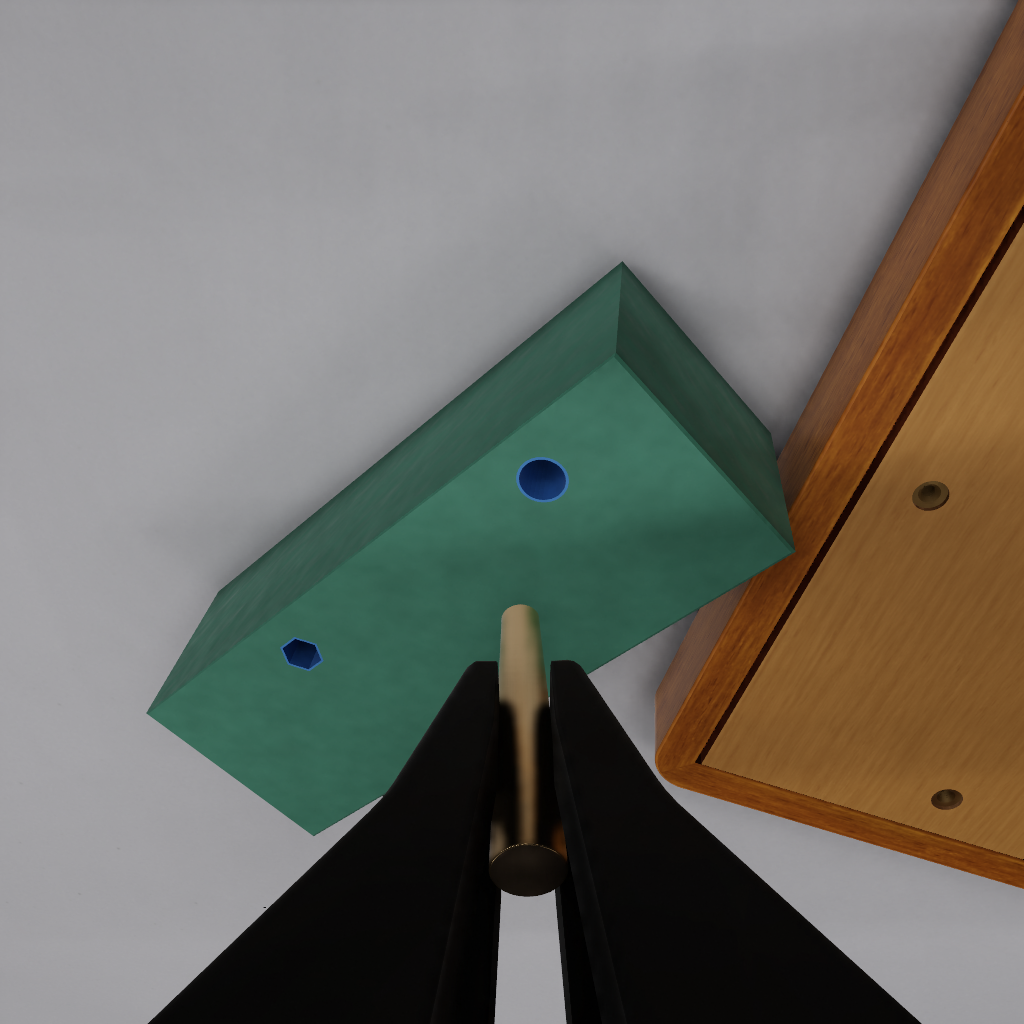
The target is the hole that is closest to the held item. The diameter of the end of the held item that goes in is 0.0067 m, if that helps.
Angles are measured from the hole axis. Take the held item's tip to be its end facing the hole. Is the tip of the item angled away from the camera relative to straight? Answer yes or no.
yes

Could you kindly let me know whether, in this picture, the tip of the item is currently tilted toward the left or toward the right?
The tip is tilted toward the left.

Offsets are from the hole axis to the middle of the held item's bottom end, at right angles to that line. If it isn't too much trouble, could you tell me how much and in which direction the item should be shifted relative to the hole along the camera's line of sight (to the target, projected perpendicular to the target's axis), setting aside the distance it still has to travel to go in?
2 mm toward the camera

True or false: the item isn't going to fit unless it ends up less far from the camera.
True

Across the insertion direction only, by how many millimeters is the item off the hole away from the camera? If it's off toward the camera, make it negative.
+2 mm
